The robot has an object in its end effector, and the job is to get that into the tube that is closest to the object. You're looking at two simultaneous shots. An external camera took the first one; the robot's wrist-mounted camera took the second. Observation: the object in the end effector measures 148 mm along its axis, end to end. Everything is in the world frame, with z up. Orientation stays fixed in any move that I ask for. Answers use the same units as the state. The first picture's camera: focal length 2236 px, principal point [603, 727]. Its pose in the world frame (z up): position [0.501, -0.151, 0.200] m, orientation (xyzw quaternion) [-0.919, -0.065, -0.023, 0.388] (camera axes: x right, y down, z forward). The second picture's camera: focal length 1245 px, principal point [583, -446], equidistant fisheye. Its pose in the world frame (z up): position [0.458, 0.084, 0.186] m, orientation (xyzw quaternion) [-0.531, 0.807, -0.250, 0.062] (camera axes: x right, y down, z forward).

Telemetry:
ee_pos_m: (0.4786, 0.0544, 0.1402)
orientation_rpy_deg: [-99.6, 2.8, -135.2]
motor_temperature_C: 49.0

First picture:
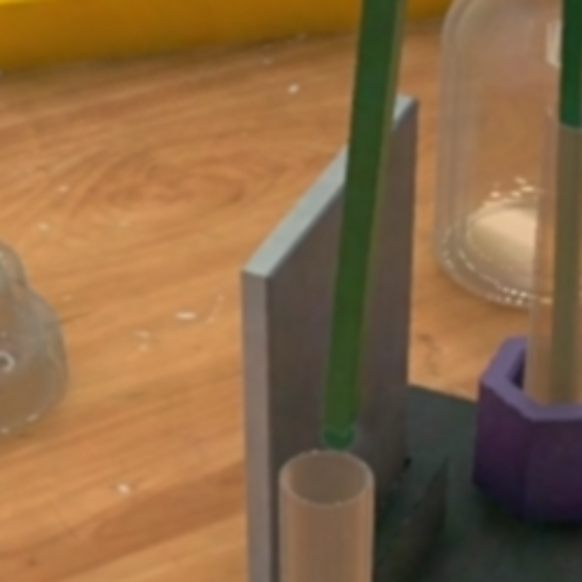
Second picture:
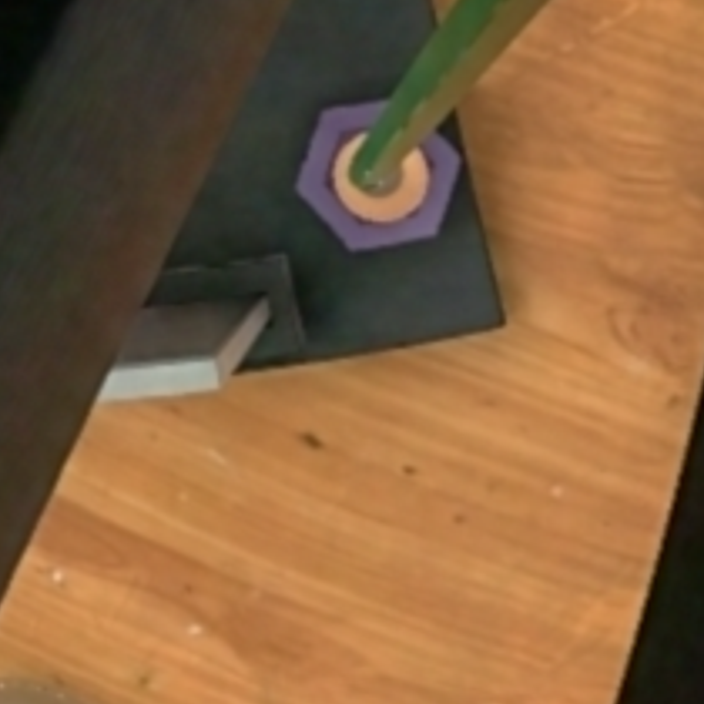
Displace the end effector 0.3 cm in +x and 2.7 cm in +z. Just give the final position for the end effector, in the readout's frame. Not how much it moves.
(0.4816, 0.0544, 0.1672)
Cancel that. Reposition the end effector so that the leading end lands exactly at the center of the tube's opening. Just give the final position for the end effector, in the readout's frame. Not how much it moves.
(0.4776, 0.0521, 0.1365)
